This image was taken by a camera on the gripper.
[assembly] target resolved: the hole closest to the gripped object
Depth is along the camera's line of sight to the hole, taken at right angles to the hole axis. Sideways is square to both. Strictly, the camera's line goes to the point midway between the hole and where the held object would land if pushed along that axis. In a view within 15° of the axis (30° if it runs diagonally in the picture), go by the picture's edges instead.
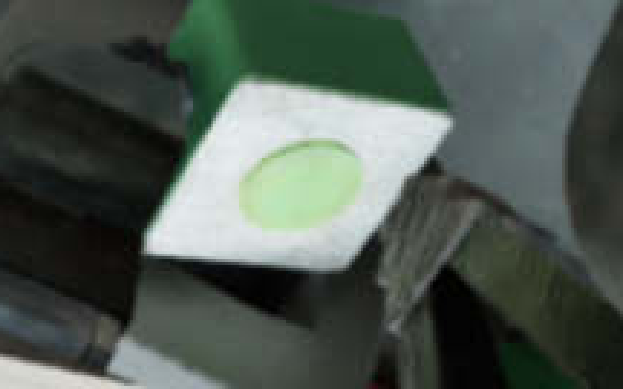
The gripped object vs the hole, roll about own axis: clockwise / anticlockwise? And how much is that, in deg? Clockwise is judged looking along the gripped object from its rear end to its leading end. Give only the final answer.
Anticlockwise, 30°

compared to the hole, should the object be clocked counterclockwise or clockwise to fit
clockwise

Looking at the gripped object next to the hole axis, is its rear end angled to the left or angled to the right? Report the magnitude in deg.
0°

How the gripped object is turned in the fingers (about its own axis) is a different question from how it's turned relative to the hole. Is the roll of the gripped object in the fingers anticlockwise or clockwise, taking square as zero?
Anticlockwise
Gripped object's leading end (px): (226, 212)
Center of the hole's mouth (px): (216, 225)
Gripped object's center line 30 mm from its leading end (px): (312, 80)
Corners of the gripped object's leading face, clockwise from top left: (107, 150), (303, 176), (342, 274), (135, 254)
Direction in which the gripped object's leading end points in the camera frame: [-0.43, 0.72, 0.55]
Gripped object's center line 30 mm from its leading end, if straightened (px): (310, 81)
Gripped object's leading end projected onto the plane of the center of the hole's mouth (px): (217, 226)
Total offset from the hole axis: 0 mm
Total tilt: 1°
